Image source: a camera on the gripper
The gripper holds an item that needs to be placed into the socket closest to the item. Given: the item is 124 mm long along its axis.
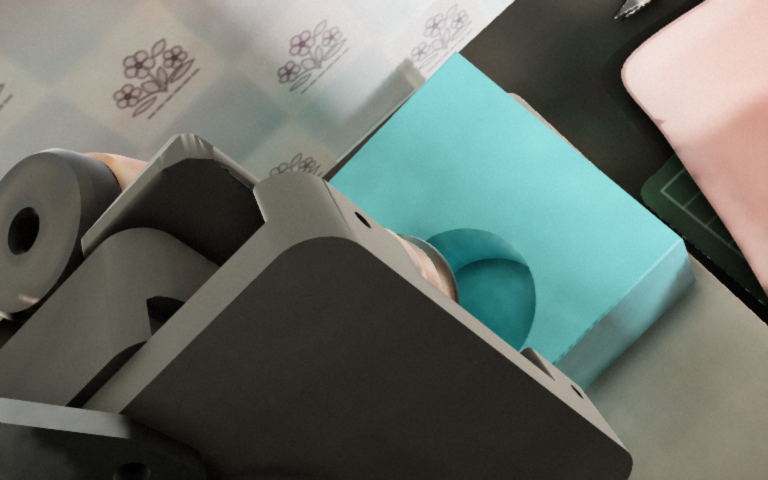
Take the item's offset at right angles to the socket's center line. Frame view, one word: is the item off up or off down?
down
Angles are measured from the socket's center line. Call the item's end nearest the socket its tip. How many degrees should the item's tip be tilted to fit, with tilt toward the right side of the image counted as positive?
-9°
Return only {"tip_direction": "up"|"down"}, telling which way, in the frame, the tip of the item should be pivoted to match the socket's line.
{"tip_direction": "down"}
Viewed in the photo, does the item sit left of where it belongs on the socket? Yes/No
Yes
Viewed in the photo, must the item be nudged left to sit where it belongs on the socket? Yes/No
No
